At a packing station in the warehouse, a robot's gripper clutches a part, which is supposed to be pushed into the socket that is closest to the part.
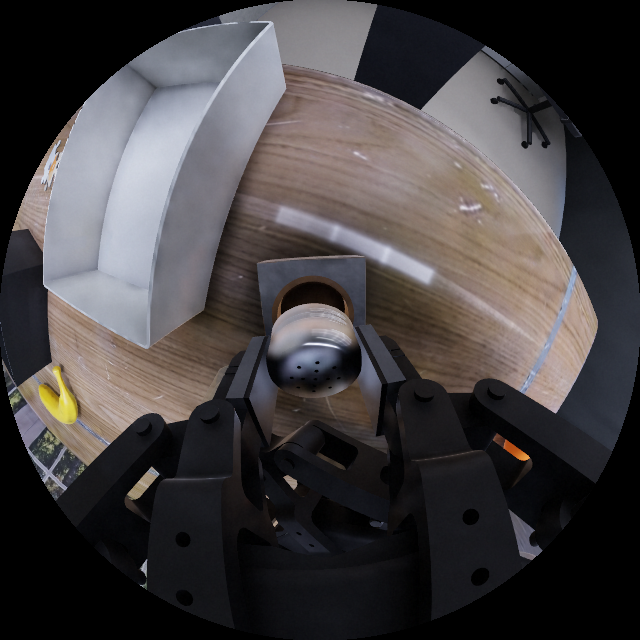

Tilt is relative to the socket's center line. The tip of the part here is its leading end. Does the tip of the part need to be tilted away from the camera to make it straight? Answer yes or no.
yes
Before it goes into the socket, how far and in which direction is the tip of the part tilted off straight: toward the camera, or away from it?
19° toward the camera
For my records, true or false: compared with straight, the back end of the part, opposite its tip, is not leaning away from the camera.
False
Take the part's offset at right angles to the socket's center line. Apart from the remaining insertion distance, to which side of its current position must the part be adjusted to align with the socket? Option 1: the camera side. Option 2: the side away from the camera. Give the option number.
1
